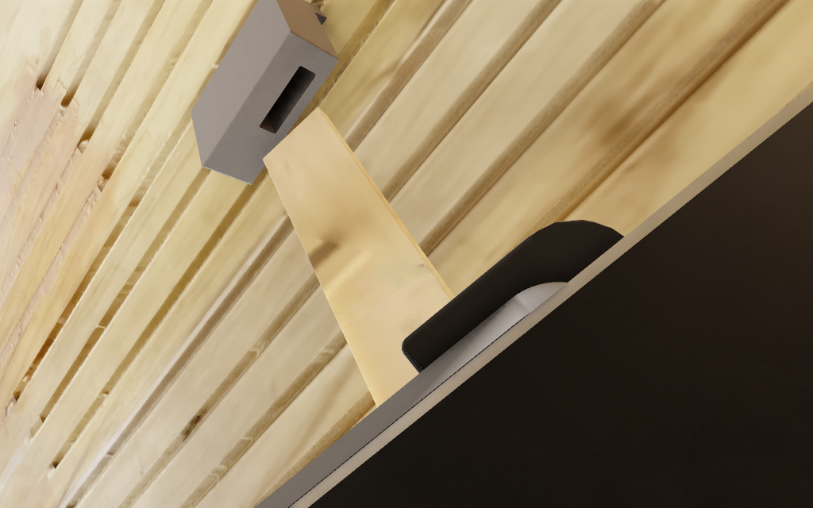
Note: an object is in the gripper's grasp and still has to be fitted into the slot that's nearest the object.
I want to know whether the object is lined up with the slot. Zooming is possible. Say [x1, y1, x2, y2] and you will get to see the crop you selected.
[160, 0, 520, 360]
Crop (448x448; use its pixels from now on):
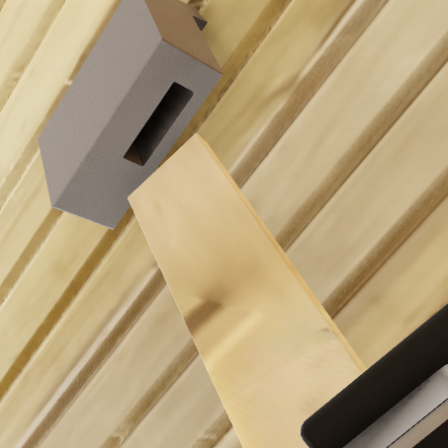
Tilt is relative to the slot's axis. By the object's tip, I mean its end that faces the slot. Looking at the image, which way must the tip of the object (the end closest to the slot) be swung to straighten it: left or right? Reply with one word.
right
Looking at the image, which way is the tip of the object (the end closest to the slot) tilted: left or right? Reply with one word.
left
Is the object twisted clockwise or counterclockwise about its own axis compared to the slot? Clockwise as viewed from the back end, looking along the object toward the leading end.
clockwise
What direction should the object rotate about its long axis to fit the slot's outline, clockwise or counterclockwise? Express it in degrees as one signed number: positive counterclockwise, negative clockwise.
15
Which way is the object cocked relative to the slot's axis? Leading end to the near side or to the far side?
far side
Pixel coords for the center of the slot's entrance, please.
(158, 125)
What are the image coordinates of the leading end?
(167, 170)
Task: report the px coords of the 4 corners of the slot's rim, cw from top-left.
(174, 81), (194, 92), (143, 166), (122, 157)
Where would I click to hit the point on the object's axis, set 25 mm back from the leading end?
(189, 208)
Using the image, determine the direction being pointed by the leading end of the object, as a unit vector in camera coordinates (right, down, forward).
[-0.38, -0.58, 0.72]
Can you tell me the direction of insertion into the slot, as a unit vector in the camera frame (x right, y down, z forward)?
[-0.33, -0.69, 0.64]
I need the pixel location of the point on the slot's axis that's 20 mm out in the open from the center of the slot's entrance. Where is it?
(171, 159)
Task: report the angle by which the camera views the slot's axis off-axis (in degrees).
33
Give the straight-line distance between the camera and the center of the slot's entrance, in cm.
26.7 cm
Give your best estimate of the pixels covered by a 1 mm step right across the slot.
3.0
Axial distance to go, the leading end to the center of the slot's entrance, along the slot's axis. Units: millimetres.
23.9 mm
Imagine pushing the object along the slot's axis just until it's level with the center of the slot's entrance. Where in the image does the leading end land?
(151, 129)
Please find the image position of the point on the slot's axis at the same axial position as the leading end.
(174, 166)
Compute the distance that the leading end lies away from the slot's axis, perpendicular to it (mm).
2.6
